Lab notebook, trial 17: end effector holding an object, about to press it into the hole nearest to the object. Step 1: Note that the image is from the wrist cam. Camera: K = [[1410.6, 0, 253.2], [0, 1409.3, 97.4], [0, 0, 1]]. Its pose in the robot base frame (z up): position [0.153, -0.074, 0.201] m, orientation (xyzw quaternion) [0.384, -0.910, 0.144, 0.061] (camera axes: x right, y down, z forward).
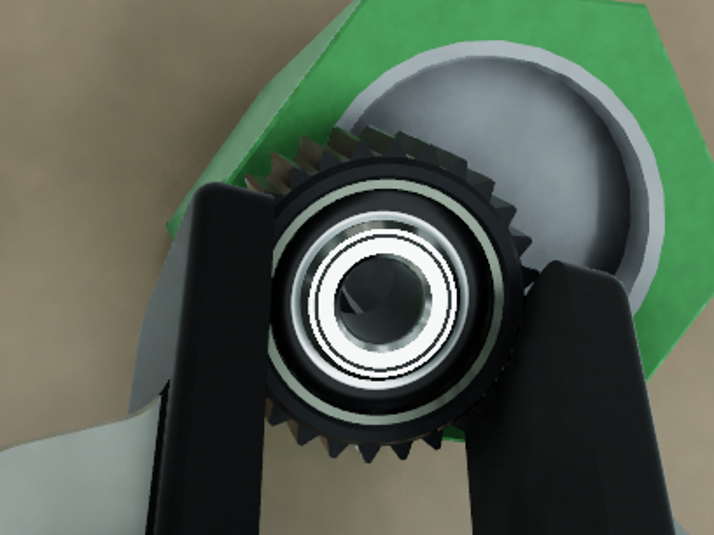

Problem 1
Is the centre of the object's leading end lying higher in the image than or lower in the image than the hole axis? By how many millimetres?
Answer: 5.2 mm lower
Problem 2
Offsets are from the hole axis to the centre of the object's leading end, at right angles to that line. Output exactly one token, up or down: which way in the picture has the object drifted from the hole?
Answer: down
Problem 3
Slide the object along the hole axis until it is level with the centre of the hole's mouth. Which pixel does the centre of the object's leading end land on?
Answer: (352, 270)
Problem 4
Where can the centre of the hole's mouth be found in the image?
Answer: (486, 217)
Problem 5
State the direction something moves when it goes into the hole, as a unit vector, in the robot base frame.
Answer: [0.00, -0.35, -0.94]
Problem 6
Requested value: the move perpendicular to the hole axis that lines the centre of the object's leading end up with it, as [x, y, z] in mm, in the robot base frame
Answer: [-5.2, -12.0, 4.4]
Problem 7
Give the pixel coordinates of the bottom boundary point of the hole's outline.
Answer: (485, 378)
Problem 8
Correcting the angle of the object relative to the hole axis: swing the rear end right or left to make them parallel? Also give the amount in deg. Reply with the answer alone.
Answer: 10° left
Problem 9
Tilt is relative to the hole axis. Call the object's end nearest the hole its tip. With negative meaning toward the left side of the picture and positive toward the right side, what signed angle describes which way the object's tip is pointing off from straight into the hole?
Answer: -10°
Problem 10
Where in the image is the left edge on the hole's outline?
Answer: (324, 216)
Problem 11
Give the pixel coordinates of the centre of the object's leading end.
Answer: (354, 274)
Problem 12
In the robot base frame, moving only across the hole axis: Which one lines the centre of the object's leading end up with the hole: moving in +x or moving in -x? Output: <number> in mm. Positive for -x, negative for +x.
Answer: 5.2
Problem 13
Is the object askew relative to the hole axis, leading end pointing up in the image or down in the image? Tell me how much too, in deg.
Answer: 3° up
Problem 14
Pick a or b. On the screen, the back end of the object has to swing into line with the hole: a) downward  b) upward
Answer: b
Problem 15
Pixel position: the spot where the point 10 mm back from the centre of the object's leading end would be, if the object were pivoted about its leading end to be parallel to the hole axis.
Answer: (358, 291)
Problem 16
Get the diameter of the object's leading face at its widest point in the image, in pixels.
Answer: 300
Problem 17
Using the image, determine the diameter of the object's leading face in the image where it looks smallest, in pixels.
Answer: 288
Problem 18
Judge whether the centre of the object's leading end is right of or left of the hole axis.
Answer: left
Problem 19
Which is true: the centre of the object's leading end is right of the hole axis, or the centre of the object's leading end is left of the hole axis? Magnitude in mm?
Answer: 12.8 mm left
